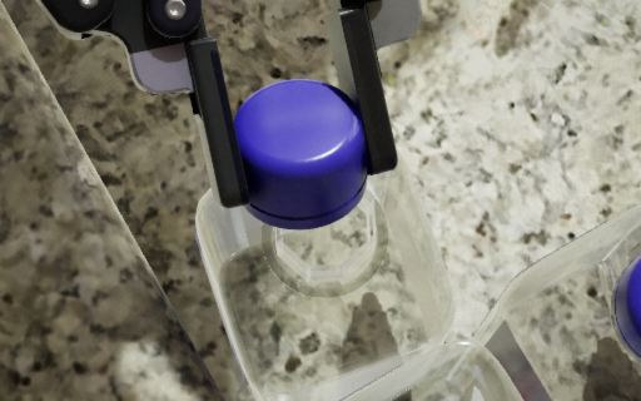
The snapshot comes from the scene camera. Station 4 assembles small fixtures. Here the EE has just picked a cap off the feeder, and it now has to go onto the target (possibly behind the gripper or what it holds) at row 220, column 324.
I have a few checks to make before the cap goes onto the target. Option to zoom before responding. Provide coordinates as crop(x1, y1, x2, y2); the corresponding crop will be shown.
crop(170, 60, 440, 330)
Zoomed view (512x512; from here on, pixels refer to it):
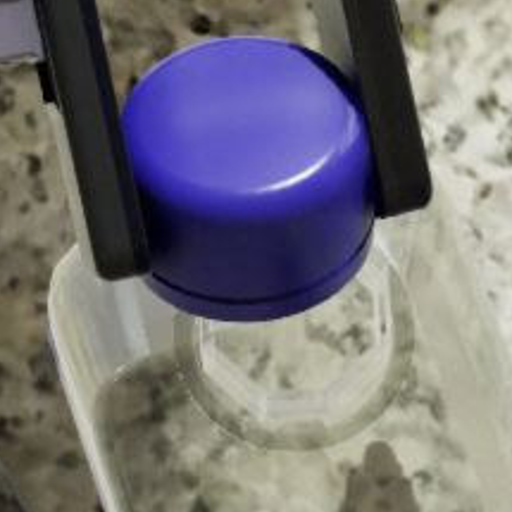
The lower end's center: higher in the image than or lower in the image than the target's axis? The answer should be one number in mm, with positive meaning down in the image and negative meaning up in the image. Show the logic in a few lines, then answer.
Lower end at (250, 227), target at (294, 305)
Gap along the axis ≈ 9.4 mm
Pushed straight on, it lands at (250, 244)
Its miss has a component of 60.7 px up in the image
Scale that way ≈ 7.84 px/mm
Offset = 60.7 / 7.84 = 7.7 mm
Answer: -7.7
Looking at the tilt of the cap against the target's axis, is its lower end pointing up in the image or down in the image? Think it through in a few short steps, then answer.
Lower end at (250, 227)
20 mm back along its center line: (239, 113)
If it were straight, that would be at (247, 189)
The difference has a component of 81.7 px up in the image
At about 8.32 px/mm, that's 81.7 / 8.32 = 9.8 mm
Its top leans asin(9.8 / 20) = 29° that way, so its lower end points down in the image
Answer: Down
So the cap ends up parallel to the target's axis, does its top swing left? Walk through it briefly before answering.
Lower end at (250, 227)
20 mm back along its center line: (239, 113)
If it were straight, that would be at (247, 189)
The difference has a component of 8.4 px left
At about 8.57 px/mm, that's 8.4 / 8.57 = 1.0 mm
Its top leans asin(1.0 / 20) = 3° that way, so its lower end points right
Answer: No
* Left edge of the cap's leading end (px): (124, 231)
